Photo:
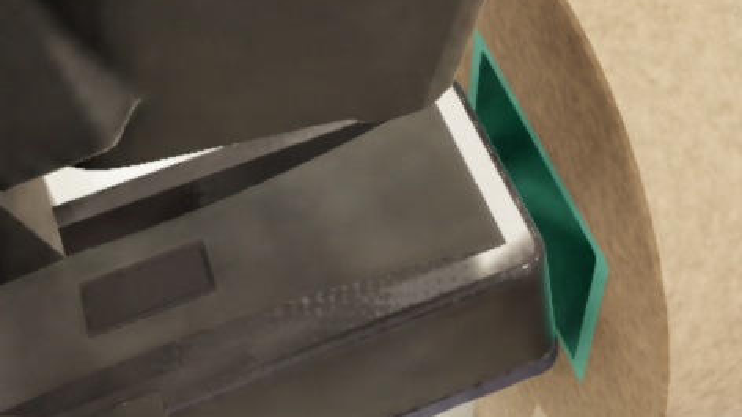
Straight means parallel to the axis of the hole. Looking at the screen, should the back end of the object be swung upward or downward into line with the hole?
upward
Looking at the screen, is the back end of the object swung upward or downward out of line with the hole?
downward
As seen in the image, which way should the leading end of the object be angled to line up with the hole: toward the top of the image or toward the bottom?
bottom
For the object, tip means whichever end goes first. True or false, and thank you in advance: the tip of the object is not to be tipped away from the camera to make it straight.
False
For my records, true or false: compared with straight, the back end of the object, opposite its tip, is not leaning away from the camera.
False
